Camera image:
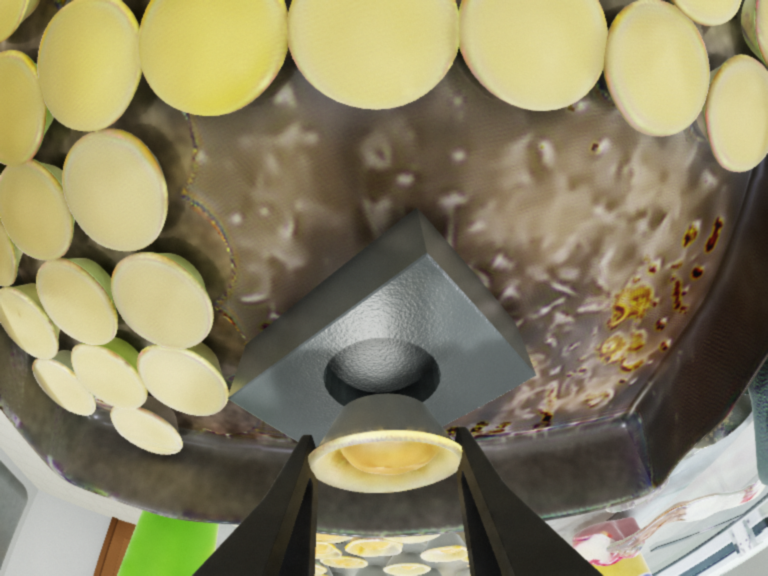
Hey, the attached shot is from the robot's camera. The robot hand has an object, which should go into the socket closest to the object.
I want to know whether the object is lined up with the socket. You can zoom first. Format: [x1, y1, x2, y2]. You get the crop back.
[300, 330, 500, 530]
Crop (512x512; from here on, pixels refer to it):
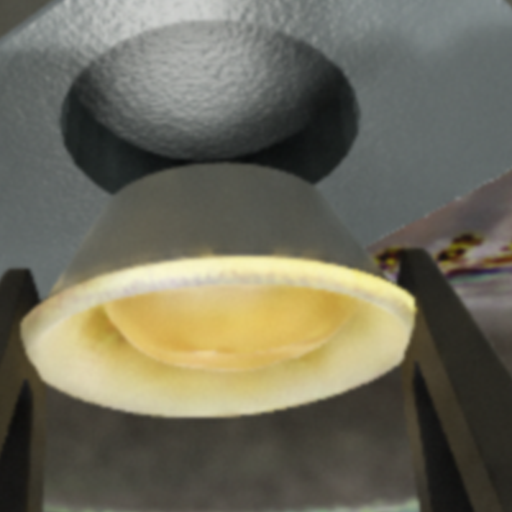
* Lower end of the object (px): [215, 215]
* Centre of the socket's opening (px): [210, 130]
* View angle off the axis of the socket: 48 degrees
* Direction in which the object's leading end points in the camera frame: [-0.03, -0.69, 0.72]

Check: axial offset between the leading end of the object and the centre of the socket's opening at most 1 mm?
No
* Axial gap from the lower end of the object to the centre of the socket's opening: 17.0 mm
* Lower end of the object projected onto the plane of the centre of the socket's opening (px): [213, 129]
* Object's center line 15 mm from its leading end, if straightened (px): [217, 302]

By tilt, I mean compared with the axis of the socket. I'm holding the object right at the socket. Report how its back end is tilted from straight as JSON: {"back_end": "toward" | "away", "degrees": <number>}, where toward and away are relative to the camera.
{"back_end": "away", "degrees": 9}

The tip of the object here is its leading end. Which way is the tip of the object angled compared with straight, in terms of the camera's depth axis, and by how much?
Toward the camera, 9°

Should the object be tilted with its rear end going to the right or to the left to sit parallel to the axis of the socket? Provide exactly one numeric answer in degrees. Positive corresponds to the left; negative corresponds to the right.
1

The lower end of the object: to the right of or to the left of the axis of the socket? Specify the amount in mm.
Right, 0.6 mm
